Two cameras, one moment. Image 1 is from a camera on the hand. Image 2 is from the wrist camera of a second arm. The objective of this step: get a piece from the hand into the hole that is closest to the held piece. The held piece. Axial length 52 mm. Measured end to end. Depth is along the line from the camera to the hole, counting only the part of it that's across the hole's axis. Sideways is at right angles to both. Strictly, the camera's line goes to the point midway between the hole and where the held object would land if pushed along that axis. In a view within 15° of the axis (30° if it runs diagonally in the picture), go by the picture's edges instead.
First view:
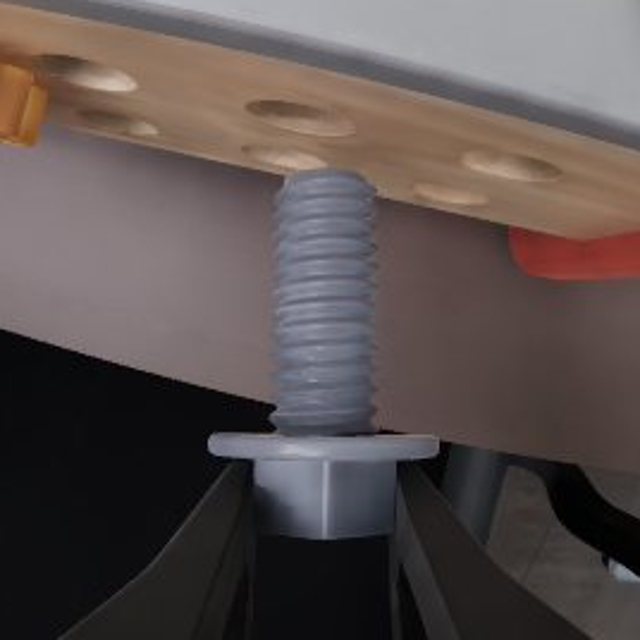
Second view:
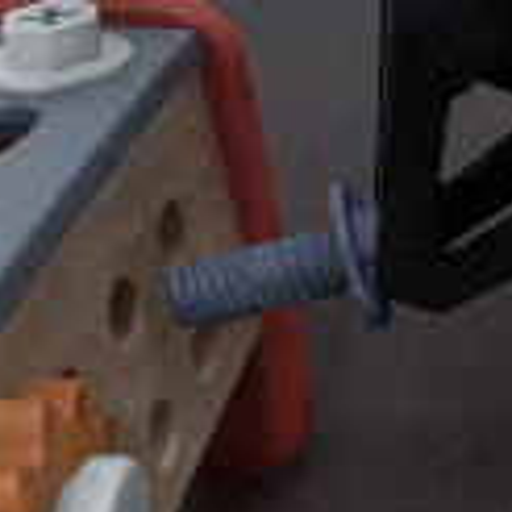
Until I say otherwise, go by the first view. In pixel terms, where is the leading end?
(329, 181)
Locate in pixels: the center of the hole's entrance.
(299, 118)
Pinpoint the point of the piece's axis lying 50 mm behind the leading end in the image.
(326, 514)
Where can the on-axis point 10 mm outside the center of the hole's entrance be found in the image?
(286, 180)
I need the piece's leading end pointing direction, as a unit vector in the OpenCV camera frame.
[0.01, -0.95, 0.30]
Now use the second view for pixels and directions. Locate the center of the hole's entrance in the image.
(125, 314)
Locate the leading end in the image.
(174, 299)
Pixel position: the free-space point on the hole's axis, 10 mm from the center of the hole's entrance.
(171, 311)
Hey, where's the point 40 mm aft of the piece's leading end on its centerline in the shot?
(361, 252)
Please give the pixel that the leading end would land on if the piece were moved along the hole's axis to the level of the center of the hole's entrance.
(136, 301)
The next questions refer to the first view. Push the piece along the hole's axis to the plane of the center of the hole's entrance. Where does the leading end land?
(339, 128)
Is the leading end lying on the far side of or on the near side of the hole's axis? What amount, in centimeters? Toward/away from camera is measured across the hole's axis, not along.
Far side, 0.12 cm
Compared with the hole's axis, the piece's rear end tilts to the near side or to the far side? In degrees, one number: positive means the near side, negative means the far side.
10
